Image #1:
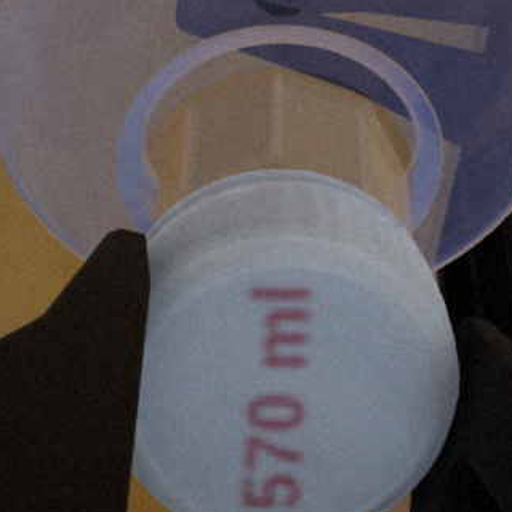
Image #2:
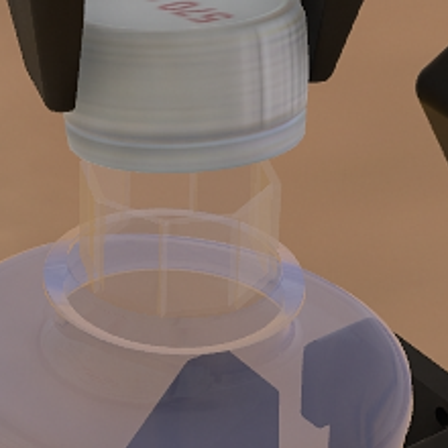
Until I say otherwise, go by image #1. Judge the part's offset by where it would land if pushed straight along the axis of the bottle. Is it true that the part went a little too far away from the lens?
Yes
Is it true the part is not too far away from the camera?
No
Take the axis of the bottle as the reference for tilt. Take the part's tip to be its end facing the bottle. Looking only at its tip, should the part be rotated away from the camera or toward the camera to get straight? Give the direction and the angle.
Toward the camera, 14.0°
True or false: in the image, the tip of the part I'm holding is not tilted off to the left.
False
